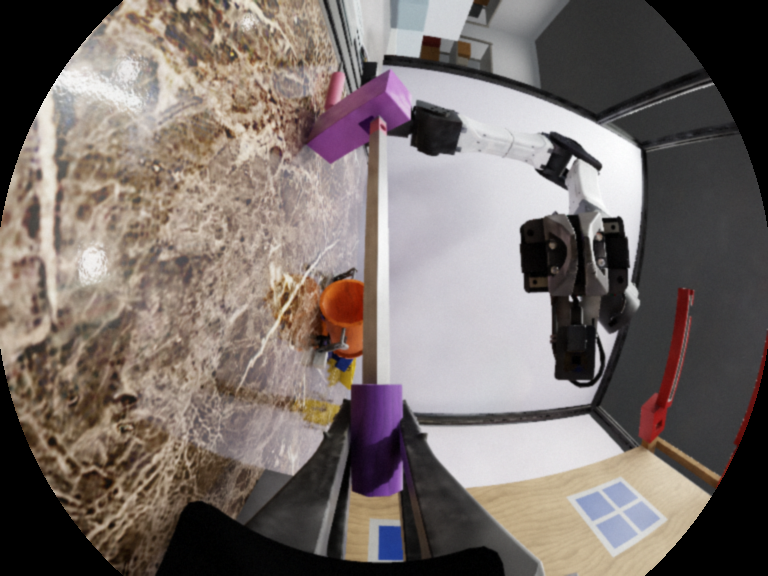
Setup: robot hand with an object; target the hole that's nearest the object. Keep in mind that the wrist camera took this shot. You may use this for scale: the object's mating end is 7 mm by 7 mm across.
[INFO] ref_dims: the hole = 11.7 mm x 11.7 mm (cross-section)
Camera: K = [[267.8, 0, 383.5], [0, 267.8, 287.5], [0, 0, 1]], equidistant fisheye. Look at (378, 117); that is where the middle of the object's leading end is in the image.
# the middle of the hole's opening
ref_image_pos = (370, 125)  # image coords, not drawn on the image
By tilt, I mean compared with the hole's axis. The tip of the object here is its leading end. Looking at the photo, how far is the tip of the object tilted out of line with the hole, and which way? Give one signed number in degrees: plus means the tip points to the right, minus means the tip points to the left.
-5.4°

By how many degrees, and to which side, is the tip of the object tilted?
5.4° to the left

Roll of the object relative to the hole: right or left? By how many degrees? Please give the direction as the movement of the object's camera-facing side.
Hard to tell from this view: probably between 9.0° left and 19.0° right. I'd look again from closer, or from another side.

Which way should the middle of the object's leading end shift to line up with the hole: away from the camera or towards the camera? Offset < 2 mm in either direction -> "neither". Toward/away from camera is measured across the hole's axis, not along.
Away

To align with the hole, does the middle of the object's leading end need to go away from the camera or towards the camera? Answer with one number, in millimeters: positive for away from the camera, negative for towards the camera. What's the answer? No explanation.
8.9

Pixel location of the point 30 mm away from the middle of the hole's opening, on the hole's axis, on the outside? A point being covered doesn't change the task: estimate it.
(363, 154)

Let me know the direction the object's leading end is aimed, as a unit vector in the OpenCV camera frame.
[0.00, -0.93, 0.36]

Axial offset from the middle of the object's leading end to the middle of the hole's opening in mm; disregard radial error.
2.2 mm

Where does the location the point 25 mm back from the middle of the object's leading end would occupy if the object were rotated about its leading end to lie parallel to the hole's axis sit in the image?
(373, 140)

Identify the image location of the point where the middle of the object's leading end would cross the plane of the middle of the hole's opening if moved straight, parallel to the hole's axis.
(378, 115)
